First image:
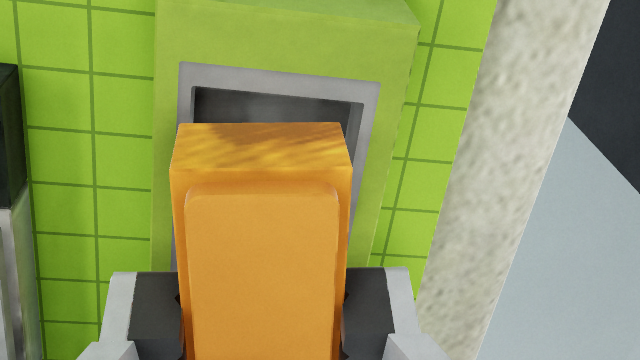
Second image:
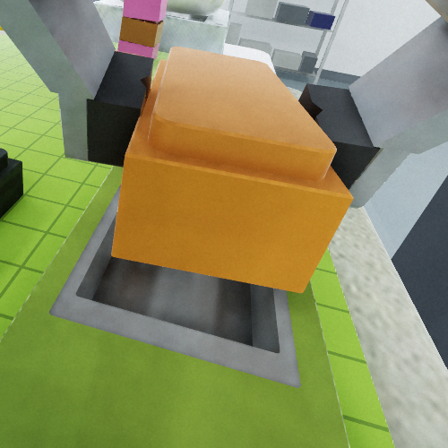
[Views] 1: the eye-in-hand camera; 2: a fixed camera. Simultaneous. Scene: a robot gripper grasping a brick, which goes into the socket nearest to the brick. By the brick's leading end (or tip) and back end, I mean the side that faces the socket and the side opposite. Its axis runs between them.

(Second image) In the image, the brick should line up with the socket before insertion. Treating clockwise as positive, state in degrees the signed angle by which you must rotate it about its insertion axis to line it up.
+6.2°
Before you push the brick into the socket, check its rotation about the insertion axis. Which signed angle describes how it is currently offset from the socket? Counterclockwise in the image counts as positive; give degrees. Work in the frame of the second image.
+6.2°
